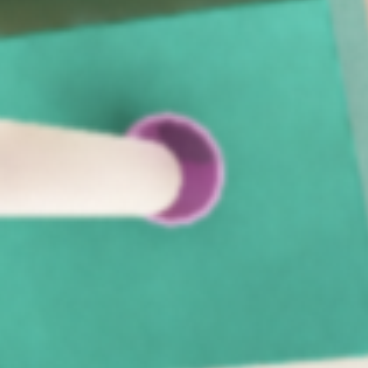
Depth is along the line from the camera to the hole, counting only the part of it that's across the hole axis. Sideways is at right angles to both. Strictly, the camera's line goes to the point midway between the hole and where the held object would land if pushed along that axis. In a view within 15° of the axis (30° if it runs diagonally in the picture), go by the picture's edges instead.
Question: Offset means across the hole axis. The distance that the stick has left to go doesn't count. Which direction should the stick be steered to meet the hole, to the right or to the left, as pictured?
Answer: It should be steered to the right.
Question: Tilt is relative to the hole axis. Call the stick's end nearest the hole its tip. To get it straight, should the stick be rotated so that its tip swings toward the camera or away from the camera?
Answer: Toward the camera
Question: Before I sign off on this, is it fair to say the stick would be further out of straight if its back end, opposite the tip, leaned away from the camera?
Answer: No
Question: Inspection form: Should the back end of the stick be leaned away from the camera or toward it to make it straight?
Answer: The back end should be leaned 13.7° away from the camera.
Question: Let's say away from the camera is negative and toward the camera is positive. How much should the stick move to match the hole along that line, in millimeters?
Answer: +1.5 mm
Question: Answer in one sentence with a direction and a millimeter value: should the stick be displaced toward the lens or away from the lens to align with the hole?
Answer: It should be displaced 1.5 mm toward the lens.
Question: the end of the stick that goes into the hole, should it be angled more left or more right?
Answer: left
